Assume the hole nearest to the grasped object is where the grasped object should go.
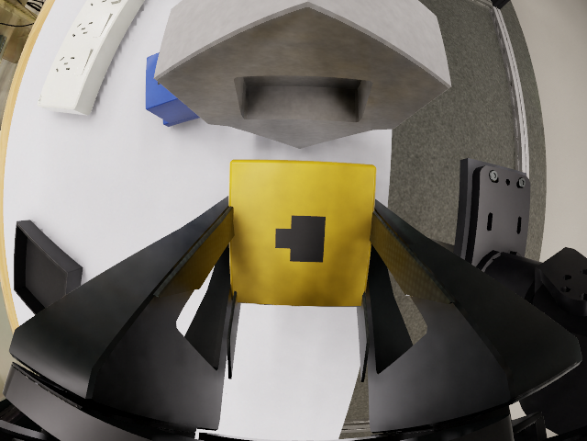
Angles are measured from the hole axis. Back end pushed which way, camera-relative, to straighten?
Toward the camera.
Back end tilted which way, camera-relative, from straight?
Away from the camera.
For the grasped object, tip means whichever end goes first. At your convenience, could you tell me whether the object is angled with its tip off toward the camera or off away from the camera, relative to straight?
Toward
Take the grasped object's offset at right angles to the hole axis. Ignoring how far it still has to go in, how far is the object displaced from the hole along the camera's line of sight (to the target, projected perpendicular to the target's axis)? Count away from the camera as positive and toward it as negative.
-2.3 mm
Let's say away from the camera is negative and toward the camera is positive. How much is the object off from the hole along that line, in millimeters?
+2.3 mm
